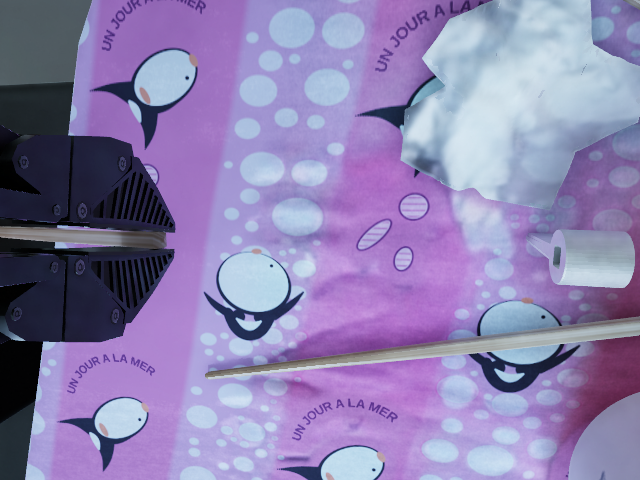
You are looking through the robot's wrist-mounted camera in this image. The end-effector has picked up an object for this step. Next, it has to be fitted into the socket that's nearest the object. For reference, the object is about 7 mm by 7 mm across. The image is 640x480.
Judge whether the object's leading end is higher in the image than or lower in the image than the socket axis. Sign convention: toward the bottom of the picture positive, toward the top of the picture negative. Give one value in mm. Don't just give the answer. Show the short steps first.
Leading end at (162, 240), socket at (556, 256)
Gap along the axis ≈ 155.7 mm
Pushed straight in, it lands at (564, 259)
Its miss has a component of 2.2 px toward the bottom of the picture
Scale that way ≈ 2.74 px/mm
Offset = 2.2 / 2.74 = 0.8 mm
Answer: 0.8

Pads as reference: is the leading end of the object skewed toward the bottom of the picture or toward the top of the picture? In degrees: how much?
0°

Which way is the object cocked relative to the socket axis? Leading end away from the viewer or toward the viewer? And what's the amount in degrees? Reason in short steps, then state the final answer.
If it were straight, the object would be seen about 119° from end-on
It's seen about 142° from end-on
Its back end leans 142 - 119 = 23° away from the viewer, so its leading end points toward the viewer
Answer: Toward, 23°

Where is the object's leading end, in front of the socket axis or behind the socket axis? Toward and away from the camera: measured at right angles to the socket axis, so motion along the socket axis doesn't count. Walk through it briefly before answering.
Leading end at (162, 240), socket at (556, 256)
Gap along the axis ≈ 155.7 mm
Pushed straight in, it lands at (564, 259)
Its miss has a component of 8.0 px toward the viewer
Scale that way ≈ 0.88 px/mm
Offset = 8.0 / 0.88 = 9.1 mm
Answer: In front

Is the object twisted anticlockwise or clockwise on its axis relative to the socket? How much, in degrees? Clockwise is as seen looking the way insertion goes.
Can't tell exactly from this view: somewhere between 19° clockwise and 10° anticlockwise. A closer look or another angle would help.

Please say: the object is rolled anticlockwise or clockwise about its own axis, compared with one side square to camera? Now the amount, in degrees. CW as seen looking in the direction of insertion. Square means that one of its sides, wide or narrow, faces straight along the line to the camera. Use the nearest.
Unclear from this view: somewhere between 29° clockwise and 1° clockwise. A closer look or another angle would help.

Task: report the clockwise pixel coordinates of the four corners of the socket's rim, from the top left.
(554, 244), (561, 247), (559, 269), (552, 265)

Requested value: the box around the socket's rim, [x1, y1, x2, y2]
[552, 244, 561, 269]

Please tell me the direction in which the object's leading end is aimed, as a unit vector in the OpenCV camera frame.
[0.83, 0.03, -0.55]

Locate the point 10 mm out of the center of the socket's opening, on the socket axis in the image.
(528, 255)

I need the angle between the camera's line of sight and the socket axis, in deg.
74°

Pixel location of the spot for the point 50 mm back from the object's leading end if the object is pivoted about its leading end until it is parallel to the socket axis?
(58, 235)

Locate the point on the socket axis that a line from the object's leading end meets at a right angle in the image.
(173, 239)
